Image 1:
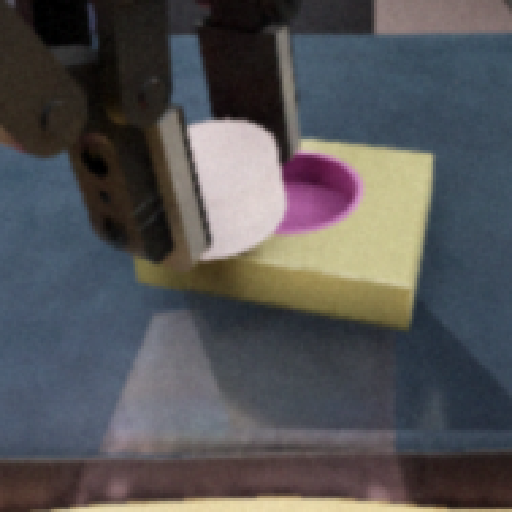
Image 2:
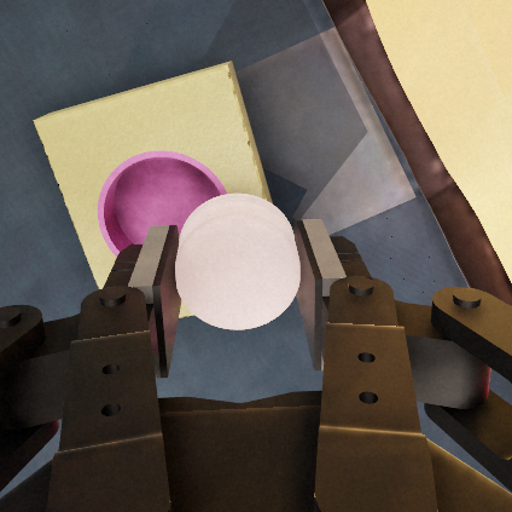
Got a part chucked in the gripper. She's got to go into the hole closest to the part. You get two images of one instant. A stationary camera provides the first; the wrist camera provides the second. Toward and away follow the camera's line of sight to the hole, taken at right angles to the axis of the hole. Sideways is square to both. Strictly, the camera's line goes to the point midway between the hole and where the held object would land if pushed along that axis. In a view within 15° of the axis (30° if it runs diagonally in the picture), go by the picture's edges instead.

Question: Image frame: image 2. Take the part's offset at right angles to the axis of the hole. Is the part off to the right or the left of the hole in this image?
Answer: The right
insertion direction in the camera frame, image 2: [0.06, -0.30, 0.95]
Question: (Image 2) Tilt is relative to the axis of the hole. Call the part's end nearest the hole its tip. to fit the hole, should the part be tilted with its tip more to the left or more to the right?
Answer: right
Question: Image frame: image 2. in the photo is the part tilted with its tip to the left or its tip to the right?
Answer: left
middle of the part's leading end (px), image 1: [221, 211]
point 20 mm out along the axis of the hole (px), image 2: [148, 244]
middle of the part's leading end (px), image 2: [237, 248]
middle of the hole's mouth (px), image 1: [292, 188]
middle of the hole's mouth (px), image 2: [164, 217]
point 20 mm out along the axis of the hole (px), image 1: [289, 121]
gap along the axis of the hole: 3.1 mm
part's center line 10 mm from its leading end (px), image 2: [237, 264]
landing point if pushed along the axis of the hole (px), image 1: [222, 222]
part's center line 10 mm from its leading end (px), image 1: [213, 178]
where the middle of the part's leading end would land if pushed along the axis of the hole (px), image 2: [238, 243]
